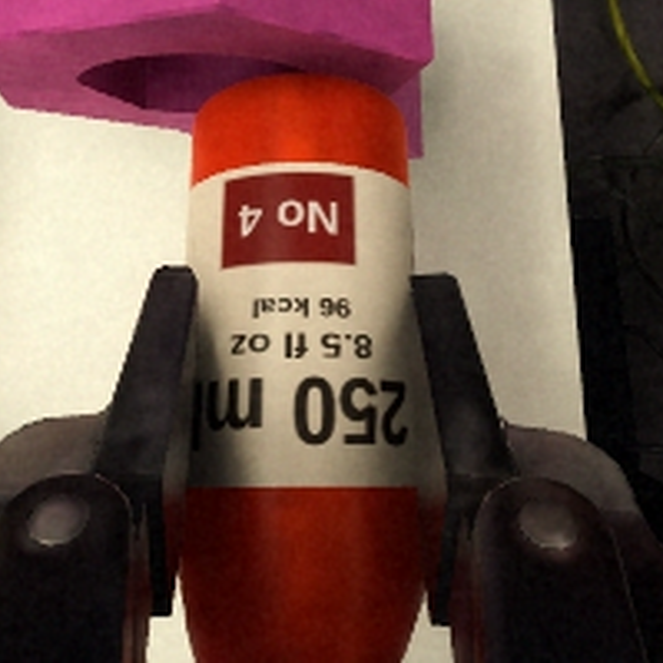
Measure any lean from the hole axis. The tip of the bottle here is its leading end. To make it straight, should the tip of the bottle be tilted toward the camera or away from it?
The tip should be tilted 12° toward the camera.
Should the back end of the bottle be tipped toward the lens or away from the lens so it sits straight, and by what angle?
Away from the lens, 12°
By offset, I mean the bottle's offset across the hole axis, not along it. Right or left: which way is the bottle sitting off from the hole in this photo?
right
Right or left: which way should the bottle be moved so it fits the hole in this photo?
left
